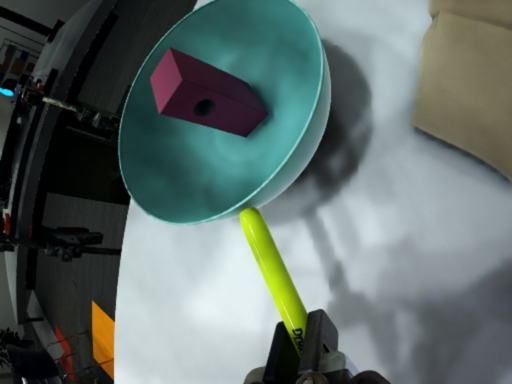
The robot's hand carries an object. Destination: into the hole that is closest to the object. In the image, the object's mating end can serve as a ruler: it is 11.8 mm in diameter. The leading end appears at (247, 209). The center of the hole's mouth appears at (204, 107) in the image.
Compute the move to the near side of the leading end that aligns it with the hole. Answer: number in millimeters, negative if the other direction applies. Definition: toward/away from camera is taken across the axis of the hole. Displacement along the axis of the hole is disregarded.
-0.6
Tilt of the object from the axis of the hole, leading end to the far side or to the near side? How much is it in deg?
8 deg to the near side
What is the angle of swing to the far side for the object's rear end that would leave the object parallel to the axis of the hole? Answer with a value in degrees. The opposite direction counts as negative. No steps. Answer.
-8
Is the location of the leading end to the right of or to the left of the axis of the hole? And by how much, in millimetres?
1.7 mm left
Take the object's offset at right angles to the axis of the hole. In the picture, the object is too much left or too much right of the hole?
Too much left
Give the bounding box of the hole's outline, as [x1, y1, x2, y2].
[194, 100, 214, 115]
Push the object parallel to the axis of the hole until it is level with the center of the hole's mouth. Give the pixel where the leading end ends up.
(201, 108)
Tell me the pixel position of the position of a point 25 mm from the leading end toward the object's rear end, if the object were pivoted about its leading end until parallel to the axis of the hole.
(268, 255)
